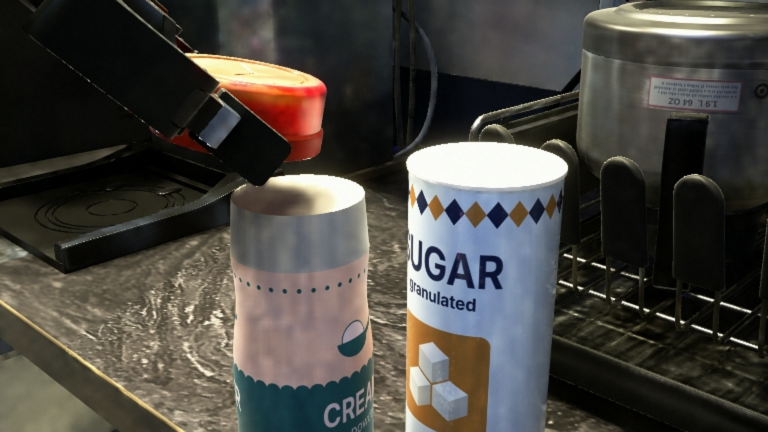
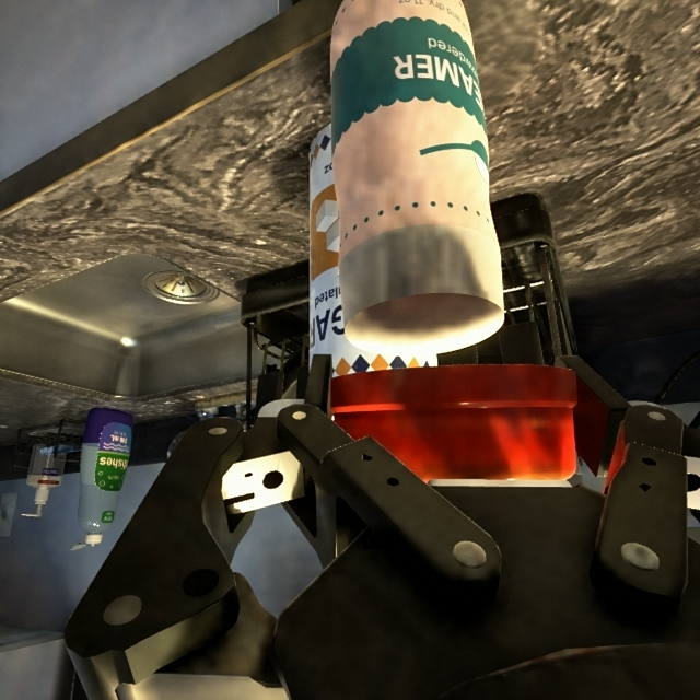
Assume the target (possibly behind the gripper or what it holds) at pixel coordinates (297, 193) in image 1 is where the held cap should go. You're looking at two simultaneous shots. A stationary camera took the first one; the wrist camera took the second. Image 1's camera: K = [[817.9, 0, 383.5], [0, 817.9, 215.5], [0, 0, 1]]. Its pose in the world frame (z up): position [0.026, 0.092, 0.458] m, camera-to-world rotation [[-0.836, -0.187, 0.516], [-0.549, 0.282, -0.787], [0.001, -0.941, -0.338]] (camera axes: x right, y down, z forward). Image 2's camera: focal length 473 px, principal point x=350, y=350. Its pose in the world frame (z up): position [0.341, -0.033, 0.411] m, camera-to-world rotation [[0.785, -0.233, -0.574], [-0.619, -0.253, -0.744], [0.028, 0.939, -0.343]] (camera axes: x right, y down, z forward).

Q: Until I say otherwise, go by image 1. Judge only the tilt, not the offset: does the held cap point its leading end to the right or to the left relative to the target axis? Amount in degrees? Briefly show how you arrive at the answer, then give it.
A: Leading end at x=236, y=137
30 mm back along its center line: x=244, y=70
If it were straight, that would be at x=231, y=69
The difference has a component of 12.8 px to the right
At about 2.34 px/mm, that's 12.8 / 2.34 = 5.5 mm
Its back end leans asin(5.5 / 30) = 11° that way, so its leading end points to the left
Answer: Left, 11 degrees

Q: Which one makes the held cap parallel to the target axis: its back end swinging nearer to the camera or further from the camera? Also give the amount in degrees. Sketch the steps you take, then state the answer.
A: If it were straight, the held cap would be seen about 76° from end-on
It's seen about 77° from end-on
Its back end leans 77 - 76 = 1° further from the camera, so its leading end points nearer to the camera
Answer: Nearer, 1 degree

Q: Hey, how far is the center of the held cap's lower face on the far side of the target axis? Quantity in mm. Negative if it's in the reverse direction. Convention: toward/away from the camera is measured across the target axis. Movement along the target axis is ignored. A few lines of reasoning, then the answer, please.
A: Image 1: leading end at x=236, y=137, target at x=297, y=193
Image 2: leading end at x=446, y=378, target at x=422, y=329
Let g be the gap along the axis, d the offset away from image 1's camera, and s the offset to the right in image 1
s ≈ -26.6 mm
In image 1 it looks 25.6 mm out along the axis: 0.95 g + 0.31 d + 0.01 s = 25.6
In image 2 it looks 6.0 mm across the axis (right is positive): 0.94 d - 0.34 s = 6.0
Solving: g = 28.3 mm, d = -3.2 mm
Answer: -3.2

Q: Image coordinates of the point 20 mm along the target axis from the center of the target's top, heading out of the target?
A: x=296, y=151

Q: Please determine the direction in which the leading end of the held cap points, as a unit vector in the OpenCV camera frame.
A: [-0.18, 0.94, 0.29]

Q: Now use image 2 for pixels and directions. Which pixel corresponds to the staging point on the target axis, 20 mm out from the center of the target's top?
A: x=427, y=377

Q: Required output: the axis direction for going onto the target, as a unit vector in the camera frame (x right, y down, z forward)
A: [-0.03, -0.94, 0.34]

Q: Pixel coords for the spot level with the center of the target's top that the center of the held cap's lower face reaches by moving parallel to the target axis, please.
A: x=438, y=299

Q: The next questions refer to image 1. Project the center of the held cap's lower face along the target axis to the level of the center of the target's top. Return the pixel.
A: x=239, y=197

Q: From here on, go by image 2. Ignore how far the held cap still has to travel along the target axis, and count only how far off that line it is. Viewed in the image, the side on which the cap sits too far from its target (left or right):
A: Right
